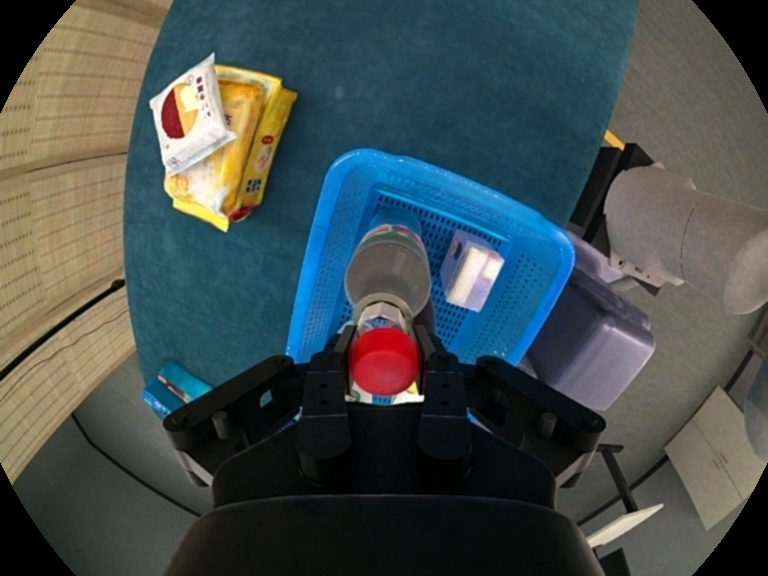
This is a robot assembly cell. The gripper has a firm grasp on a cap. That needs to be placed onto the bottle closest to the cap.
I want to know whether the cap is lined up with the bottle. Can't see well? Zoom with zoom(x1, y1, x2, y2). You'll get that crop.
zoom(330, 280, 440, 390)
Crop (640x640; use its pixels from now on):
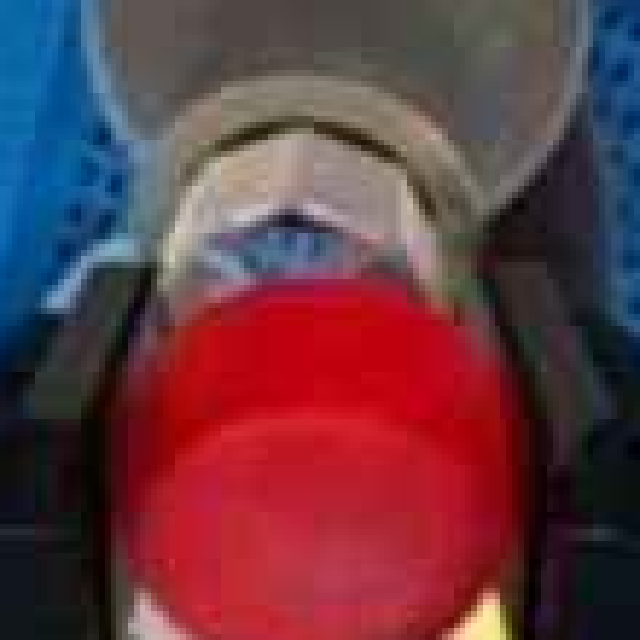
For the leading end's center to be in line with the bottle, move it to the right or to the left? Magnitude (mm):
left, 3.3 mm
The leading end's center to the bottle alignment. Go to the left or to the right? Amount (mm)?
left, 3.3 mm
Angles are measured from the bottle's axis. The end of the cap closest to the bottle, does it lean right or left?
It leans left.
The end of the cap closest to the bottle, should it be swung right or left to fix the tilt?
It should be swung right.
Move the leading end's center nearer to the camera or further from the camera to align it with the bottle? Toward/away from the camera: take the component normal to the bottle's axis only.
nearer
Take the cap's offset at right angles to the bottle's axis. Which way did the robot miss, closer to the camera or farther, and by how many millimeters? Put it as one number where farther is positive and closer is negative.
+3.0 mm
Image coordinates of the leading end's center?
(317, 428)
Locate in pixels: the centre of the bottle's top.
(291, 319)
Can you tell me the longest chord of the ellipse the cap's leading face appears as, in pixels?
371 px
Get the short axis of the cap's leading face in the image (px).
289 px
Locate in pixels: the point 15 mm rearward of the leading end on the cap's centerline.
(317, 550)
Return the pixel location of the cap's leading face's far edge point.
(298, 563)
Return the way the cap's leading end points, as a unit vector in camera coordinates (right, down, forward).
[0.00, -0.43, 0.90]
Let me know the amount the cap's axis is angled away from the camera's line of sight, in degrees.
38 degrees
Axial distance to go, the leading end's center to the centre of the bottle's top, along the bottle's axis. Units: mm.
11.1 mm
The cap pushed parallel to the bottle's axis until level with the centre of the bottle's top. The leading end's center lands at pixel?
(325, 352)
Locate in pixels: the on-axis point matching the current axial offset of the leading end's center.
(280, 394)
